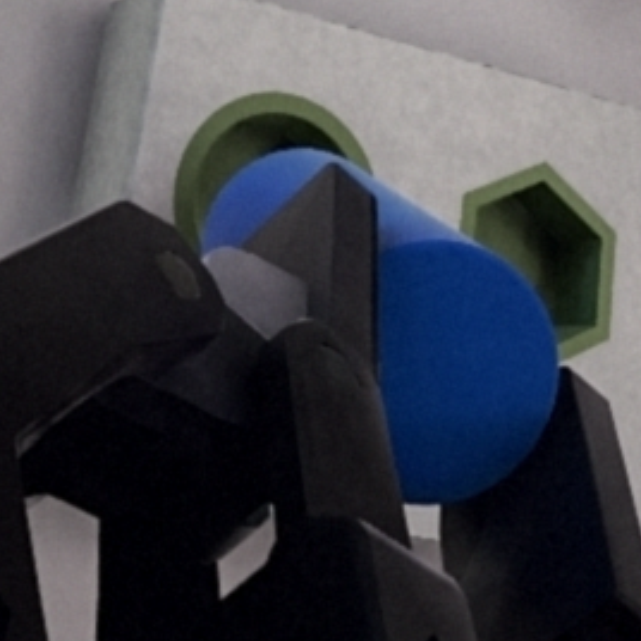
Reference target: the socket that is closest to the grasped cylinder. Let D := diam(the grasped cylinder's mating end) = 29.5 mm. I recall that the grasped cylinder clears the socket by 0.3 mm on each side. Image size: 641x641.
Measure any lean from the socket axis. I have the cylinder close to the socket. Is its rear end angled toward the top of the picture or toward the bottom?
Bottom

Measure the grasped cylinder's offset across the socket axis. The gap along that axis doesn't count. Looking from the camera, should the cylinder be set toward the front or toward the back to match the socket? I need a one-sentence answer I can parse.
It should be set toward the back.

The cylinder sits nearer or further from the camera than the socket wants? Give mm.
Nearer, 6.5 mm.

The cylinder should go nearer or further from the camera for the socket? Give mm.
Further, 6.5 mm.

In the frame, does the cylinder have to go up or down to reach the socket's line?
It has to go up in the frame.

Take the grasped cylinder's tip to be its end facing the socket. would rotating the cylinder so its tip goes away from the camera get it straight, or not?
no

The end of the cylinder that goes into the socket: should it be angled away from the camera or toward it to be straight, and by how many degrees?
Toward the camera, 15°

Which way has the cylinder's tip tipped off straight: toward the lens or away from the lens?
Away from the lens, by 15°.
